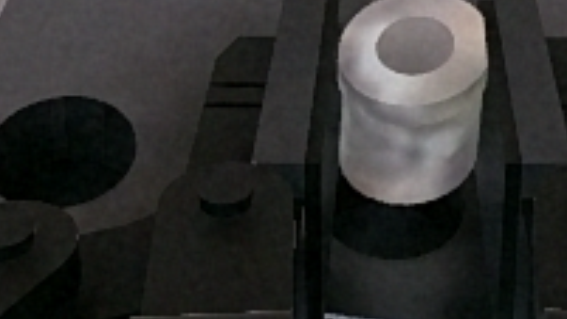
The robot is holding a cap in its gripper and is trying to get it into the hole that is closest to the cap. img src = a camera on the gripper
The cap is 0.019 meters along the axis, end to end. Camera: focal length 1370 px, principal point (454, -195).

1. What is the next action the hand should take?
Swing the cap's tail end 2.9 deg to the right, pivoting on its leading end. Move the cap 0.9 mm to the left and 0.6 mm away from the viewer. Then push it straight in.
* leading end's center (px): (405, 156)
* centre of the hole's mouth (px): (391, 198)
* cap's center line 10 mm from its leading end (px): (409, 97)
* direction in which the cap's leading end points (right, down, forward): [-0.07, 0.83, 0.55]
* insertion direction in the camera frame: [-0.13, 0.84, 0.52]
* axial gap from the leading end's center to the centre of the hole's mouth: 8.1 mm
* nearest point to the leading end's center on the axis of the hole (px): (398, 151)
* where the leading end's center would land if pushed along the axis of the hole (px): (397, 203)
